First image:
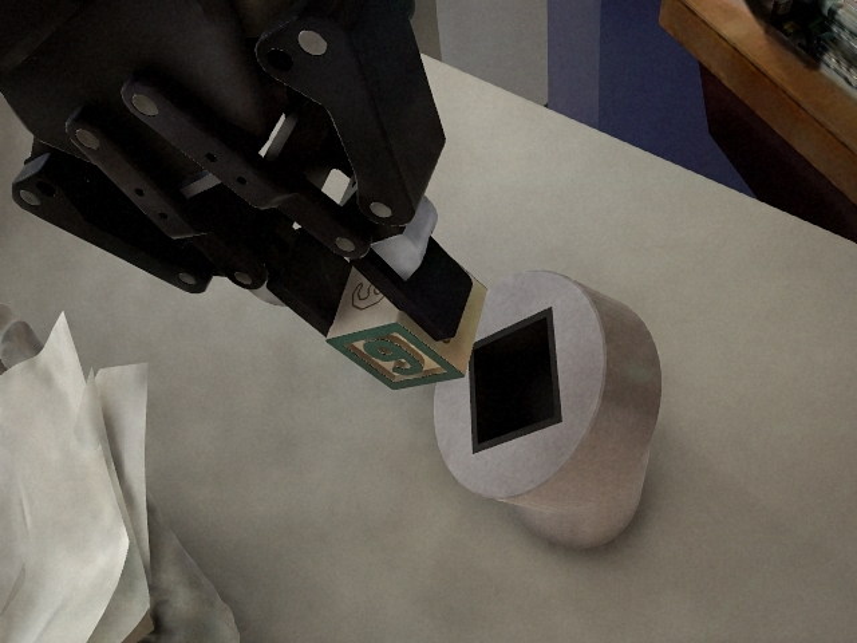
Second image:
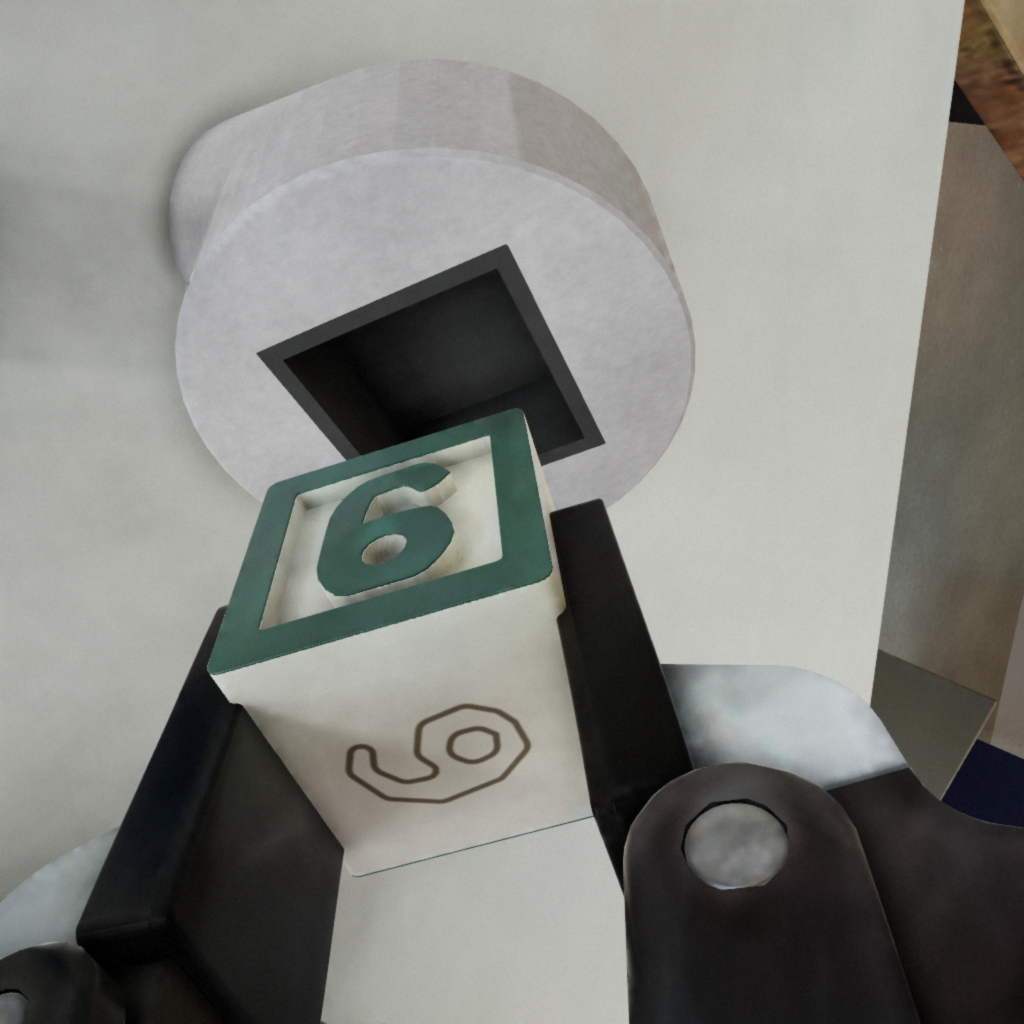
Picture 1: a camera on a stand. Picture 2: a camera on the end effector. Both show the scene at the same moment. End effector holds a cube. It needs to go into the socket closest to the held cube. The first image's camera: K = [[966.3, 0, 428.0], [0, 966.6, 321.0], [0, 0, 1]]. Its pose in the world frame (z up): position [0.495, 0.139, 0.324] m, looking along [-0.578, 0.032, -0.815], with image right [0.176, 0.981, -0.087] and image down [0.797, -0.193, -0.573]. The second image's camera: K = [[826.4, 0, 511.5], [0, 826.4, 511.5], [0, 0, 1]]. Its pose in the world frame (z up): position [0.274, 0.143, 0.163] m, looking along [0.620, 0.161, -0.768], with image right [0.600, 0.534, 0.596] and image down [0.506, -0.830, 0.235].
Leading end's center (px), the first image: (440, 340)
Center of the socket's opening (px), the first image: (511, 381)
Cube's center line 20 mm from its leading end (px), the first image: (397, 306)
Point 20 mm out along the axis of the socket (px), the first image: (467, 365)
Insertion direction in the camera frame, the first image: [0.74, 0.28, 0.61]
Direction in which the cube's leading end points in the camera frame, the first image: [0.64, 0.52, 0.57]
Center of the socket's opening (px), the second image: (442, 401)
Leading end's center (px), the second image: (438, 550)
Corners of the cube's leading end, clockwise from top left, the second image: (266, 483), (522, 405), (588, 608), (369, 669)
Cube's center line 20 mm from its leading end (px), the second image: (439, 668)
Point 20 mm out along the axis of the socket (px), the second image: (442, 499)
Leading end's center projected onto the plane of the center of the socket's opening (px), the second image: (438, 377)
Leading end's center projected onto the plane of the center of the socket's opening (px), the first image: (514, 367)
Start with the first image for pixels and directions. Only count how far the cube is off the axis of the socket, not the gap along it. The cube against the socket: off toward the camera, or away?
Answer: away
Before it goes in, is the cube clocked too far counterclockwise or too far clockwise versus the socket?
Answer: clockwise
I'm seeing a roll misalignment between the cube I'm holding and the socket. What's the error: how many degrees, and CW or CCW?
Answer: 8° CW
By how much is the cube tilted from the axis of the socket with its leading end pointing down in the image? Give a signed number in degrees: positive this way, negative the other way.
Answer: 15
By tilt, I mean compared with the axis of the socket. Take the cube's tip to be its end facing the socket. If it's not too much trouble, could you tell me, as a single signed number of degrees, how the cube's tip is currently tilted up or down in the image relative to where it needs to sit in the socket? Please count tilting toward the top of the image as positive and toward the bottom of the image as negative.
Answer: -15°
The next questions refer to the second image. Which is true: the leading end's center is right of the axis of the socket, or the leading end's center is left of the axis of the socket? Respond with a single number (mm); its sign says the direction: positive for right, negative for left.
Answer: -0.6
